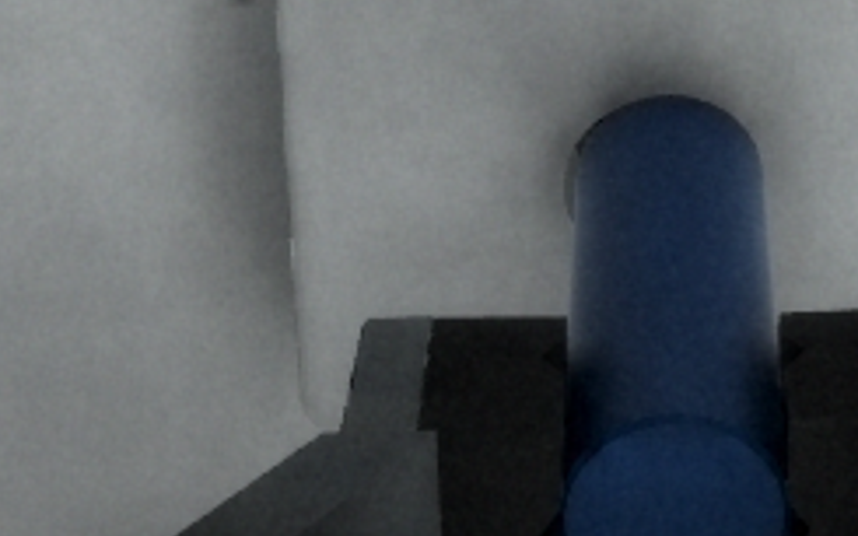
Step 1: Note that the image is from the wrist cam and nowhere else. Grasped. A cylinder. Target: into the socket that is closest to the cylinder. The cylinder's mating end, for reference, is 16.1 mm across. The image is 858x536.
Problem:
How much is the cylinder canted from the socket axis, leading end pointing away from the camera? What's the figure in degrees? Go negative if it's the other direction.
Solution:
0
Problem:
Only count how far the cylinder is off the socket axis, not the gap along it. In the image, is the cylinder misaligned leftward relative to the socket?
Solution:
No
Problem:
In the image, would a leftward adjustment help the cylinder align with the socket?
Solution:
Yes
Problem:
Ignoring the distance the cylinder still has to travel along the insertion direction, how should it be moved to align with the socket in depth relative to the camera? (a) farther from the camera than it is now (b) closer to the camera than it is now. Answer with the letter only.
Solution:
a
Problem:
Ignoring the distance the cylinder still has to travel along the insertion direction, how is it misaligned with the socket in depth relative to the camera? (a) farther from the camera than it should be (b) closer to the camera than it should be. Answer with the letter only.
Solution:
b
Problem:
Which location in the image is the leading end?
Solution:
[669, 176]
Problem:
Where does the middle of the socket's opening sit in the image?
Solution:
[662, 188]
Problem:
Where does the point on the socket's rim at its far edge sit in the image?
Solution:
[662, 274]
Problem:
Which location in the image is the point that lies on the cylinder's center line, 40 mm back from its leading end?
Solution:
[671, 432]
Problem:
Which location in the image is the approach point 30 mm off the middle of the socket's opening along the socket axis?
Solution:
[662, 368]
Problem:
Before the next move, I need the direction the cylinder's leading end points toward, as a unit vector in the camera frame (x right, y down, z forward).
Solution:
[-0.07, -0.35, 0.93]
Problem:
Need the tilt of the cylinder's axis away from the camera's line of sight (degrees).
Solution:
27°
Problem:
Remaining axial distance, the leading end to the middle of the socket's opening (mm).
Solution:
1.4 mm
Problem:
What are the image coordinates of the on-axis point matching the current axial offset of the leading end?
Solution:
[662, 195]
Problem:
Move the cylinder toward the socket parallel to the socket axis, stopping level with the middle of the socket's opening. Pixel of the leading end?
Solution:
[669, 169]
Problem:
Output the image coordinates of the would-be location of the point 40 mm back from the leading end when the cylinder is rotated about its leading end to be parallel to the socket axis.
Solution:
[671, 428]
